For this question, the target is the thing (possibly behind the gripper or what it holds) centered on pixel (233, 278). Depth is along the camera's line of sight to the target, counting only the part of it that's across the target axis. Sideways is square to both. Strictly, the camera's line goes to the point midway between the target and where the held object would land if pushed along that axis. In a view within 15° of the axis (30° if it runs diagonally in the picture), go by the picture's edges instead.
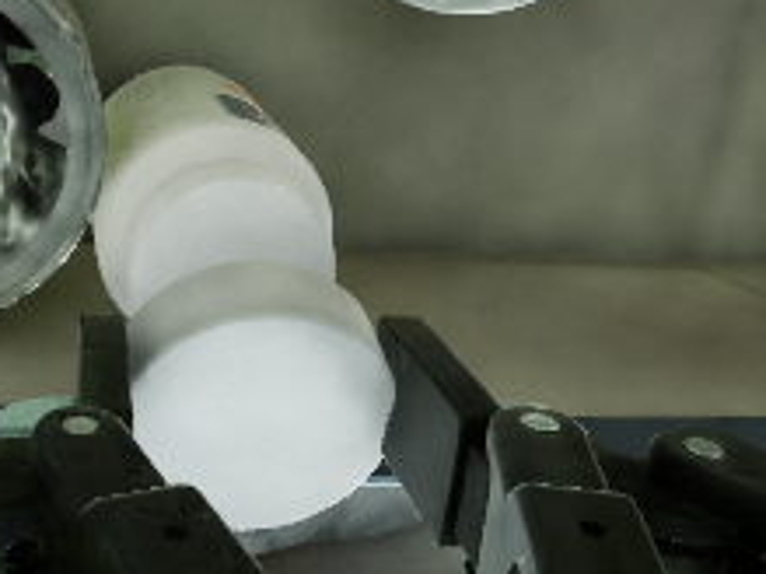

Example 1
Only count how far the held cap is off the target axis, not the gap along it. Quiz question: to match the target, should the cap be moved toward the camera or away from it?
Toward it
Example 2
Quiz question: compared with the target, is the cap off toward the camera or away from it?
Away from it
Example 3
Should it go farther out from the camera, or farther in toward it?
Farther in toward the camera, 6 mm.
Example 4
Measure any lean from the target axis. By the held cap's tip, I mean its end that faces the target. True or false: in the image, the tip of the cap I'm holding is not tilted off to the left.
True
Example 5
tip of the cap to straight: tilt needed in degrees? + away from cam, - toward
+10°
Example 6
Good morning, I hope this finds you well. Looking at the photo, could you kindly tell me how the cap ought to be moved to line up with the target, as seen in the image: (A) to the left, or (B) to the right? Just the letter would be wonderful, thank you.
B
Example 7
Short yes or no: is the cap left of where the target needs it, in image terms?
Yes
